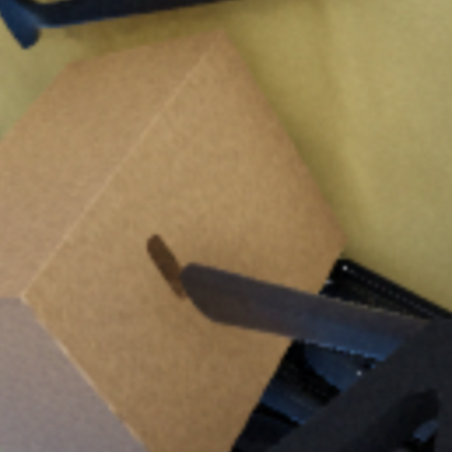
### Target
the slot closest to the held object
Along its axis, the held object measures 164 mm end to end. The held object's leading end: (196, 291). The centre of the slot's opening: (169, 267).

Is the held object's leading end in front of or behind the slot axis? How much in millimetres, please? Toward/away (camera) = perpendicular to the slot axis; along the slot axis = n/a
in front, 3.4 mm

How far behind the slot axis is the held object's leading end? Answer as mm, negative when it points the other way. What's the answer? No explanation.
-3.4

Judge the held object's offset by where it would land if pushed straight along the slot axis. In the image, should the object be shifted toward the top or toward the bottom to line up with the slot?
Toward the top

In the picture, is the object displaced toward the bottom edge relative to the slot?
Yes

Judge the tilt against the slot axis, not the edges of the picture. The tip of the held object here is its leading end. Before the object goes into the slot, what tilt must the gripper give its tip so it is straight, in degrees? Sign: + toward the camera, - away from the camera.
+10°

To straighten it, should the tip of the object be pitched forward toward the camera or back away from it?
The tip should be pitched forward toward the camera.

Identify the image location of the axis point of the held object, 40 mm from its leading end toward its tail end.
(359, 330)

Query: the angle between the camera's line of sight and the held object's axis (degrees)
39°

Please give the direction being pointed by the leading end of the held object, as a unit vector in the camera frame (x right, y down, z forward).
[-0.65, -0.06, 0.76]

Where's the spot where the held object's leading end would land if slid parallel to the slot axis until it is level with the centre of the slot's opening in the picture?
(157, 292)

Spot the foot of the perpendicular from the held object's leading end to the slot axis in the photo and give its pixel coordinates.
(208, 266)
